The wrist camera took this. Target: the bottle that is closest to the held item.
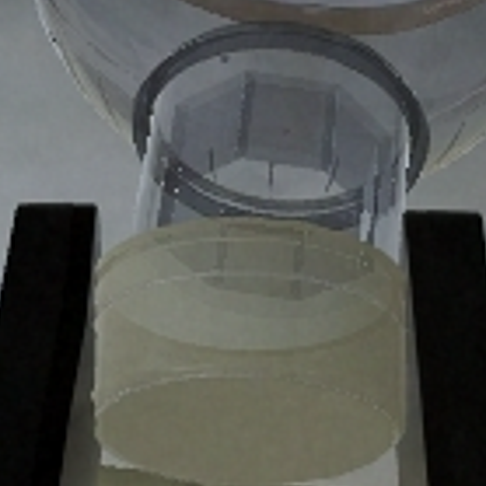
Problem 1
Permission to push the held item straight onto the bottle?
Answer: No. Tilt the held item's tail end 5° to the left and 12° toward the viewer, pivoting on its leading end. Shift the held item 4.3 mm away from the viewer. Then guide it straight on.
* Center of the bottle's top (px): [268, 227]
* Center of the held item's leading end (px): [248, 291]
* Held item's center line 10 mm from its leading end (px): [246, 399]
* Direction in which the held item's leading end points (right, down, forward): [0.04, -0.87, 0.50]
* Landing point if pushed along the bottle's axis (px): [259, 196]
